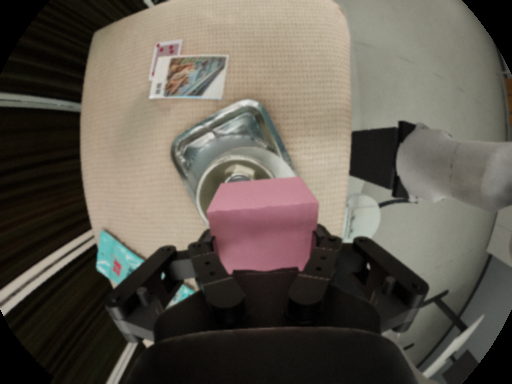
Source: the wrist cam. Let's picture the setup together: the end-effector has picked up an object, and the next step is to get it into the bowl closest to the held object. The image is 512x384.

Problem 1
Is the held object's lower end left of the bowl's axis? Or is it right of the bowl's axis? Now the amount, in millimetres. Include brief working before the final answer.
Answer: Leading end at (262, 214), bowl at (237, 199)
Gap along the axis ≈ 118.5 mm
Pushed straight in, it lands at (259, 188)
Its miss has a component of 22.3 px right
Scale that way ≈ 0.65 px/mm
Offset = 22.3 / 0.65 = 34.3 mm
So: Right, 34.3 mm

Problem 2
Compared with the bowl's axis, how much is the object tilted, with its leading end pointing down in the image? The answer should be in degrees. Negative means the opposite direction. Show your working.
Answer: Leading end at (262, 214)
50 mm back along its center line: (264, 247)
If it were straight, that would be at (264, 239)
The difference has a component of 8.6 px down in the image
At about 1.23 px/mm, that's 8.6 / 1.23 = 7.0 mm
Its back end leans asin(7.0 / 50) = 8° that way, so its leading end points up in the image
So: -8

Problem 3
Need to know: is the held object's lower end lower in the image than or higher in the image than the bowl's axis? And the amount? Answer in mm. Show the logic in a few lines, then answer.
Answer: Leading end at (262, 214), bowl at (237, 199)
Gap along the axis ≈ 118.5 mm
Pushed straight in, it lands at (259, 188)
Its miss has a component of 10.6 px up in the image
Scale that way ≈ 0.63 px/mm
Offset = 10.6 / 0.63 = 16.8 mm
So: Higher, 16.8 mm
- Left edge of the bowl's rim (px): (198, 198)
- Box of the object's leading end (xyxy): [219, 175, 300, 246]
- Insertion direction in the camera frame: [-0.01, -0.23, 0.97]
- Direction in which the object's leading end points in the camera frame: [0.00, -0.36, 0.93]
